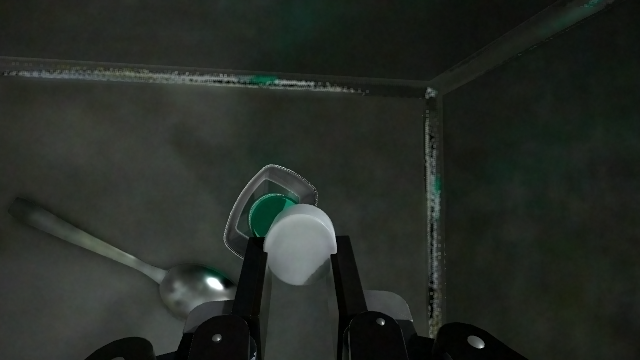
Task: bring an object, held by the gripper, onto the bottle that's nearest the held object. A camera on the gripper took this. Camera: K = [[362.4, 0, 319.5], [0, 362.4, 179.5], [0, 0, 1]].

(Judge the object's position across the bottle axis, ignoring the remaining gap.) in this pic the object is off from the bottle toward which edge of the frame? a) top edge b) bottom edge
b

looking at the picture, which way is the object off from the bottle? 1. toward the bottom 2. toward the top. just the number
1

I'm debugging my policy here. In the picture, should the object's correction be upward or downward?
Upward

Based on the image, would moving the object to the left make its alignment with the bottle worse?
No

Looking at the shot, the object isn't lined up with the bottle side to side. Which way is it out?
Right

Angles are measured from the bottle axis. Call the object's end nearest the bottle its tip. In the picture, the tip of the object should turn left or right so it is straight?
left

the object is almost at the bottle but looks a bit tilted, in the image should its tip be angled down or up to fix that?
its tip should be angled down.
